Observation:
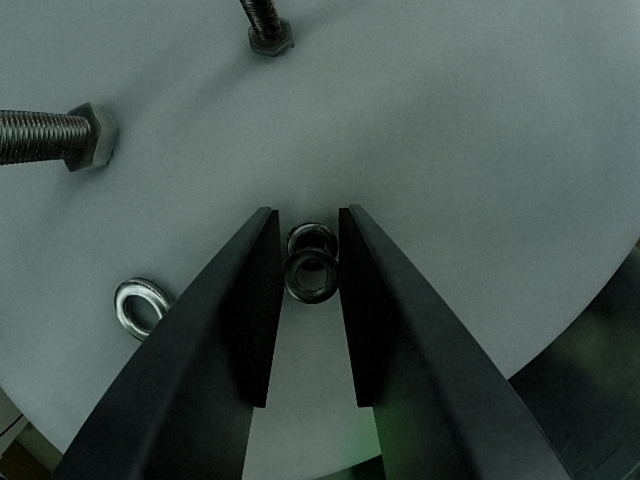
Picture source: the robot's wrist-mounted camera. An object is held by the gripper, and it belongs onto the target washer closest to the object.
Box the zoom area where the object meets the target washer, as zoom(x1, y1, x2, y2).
zoom(240, 200, 370, 330)
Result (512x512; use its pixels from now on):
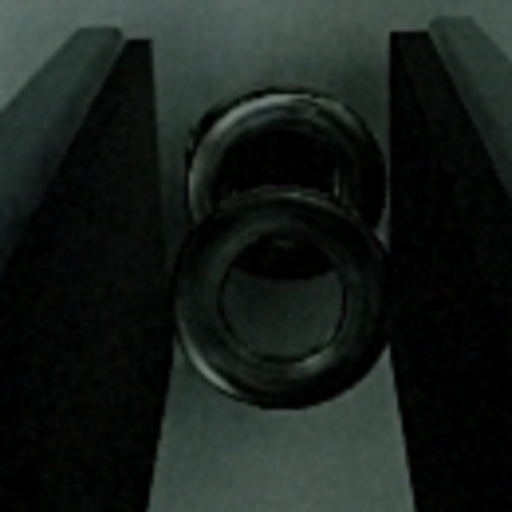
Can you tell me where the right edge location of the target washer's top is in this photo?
(388, 193)
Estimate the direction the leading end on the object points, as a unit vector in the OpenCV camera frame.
[-0.02, -0.09, 1.00]
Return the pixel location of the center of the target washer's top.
(285, 188)
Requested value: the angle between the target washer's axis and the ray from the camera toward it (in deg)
17°
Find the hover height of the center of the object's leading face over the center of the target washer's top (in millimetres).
12.2 mm
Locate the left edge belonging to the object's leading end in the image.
(170, 290)
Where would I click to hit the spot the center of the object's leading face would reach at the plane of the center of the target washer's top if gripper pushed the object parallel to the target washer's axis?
(285, 249)
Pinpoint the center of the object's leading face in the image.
(283, 297)
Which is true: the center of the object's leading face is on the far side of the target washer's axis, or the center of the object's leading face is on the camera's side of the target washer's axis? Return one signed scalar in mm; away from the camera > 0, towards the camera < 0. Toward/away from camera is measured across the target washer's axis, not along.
6.3
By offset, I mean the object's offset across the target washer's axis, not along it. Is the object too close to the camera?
No.
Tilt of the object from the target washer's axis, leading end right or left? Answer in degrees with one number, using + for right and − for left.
0
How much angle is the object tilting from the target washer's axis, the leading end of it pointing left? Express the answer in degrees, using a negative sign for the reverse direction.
0
